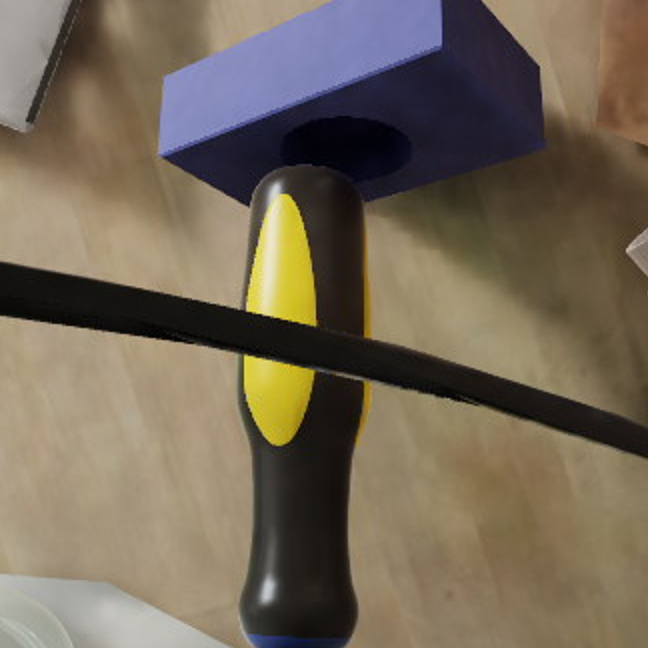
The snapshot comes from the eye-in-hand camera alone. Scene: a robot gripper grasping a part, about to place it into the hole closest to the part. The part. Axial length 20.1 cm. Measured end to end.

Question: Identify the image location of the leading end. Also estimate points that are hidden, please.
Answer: [307, 174]

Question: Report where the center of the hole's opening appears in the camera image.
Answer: [345, 151]

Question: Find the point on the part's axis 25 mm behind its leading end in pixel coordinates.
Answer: [305, 285]

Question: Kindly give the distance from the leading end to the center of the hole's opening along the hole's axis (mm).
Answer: 4.7

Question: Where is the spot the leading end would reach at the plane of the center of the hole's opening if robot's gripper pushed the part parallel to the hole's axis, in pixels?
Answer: [308, 155]

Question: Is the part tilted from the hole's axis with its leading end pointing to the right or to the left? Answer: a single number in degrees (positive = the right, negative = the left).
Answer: 0

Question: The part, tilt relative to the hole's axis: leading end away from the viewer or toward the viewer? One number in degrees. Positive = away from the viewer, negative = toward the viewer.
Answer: -5
